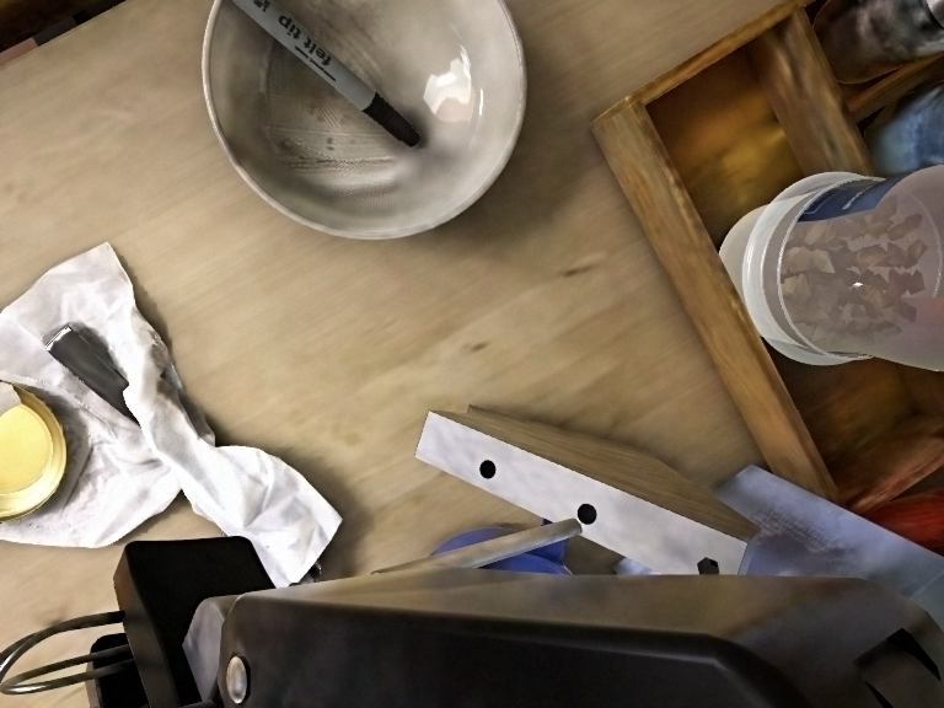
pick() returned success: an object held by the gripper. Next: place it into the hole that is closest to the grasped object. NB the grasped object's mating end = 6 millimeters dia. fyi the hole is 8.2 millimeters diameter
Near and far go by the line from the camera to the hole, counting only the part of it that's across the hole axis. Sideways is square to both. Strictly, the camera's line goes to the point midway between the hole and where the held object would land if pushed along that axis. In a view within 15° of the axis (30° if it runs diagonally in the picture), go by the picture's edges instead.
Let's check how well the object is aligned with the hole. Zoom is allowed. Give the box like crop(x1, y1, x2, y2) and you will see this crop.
crop(520, 460, 650, 590)
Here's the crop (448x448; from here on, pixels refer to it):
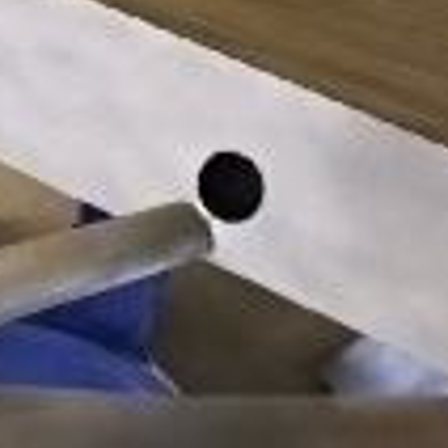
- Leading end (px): (205, 224)
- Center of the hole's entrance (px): (230, 187)
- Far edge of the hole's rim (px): (198, 196)
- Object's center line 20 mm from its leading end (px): (110, 252)
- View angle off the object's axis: 28°
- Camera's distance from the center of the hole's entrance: 25.9 cm
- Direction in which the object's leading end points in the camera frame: [0.59, 0.09, 0.80]
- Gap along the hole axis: 29.3 mm
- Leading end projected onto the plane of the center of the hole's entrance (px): (296, 197)
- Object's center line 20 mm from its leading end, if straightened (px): (130, 247)
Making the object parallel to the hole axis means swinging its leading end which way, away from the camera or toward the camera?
Away
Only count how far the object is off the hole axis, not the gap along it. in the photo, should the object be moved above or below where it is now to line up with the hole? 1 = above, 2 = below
1
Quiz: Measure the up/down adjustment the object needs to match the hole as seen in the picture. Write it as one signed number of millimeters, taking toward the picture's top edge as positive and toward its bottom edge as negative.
+3.1 mm
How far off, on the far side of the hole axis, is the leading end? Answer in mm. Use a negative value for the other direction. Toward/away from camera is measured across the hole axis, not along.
-7.3
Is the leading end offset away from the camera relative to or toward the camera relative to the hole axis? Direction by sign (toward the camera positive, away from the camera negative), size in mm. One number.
+7.3
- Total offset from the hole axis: 7.9 mm
